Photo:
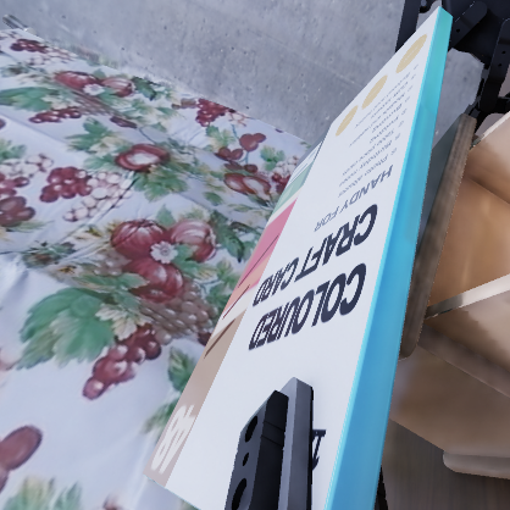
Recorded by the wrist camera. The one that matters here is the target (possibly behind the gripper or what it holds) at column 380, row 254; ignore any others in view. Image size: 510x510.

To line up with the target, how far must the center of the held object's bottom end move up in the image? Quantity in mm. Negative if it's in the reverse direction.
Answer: 8.3
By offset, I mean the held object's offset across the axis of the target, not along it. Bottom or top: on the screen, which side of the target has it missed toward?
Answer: bottom
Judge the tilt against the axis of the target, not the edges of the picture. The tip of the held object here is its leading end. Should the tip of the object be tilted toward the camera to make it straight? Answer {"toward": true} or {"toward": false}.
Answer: {"toward": true}
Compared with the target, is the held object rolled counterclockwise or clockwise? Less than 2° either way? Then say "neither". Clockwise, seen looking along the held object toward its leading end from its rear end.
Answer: counterclockwise
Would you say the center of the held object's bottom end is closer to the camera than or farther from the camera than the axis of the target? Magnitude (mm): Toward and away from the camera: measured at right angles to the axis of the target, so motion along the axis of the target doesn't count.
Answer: Can't tell exactly from this view: somewhere between 16.0 mm closer and 3.0 mm farther. A closer look or another angle would help.
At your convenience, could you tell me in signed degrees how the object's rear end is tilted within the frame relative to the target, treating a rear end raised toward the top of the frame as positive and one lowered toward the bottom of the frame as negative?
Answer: +3°
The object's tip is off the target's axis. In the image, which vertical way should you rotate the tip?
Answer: Up
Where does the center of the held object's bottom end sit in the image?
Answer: (317, 233)
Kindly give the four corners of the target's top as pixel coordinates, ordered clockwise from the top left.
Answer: (463, 108), (390, 342), (305, 385), (376, 218)
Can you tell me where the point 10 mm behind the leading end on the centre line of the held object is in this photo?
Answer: (304, 225)
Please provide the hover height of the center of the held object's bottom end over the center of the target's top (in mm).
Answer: 42.0 mm
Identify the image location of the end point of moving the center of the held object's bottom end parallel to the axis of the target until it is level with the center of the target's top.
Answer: (374, 265)
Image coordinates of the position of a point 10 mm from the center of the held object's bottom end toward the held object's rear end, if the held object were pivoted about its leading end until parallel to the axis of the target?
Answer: (303, 226)
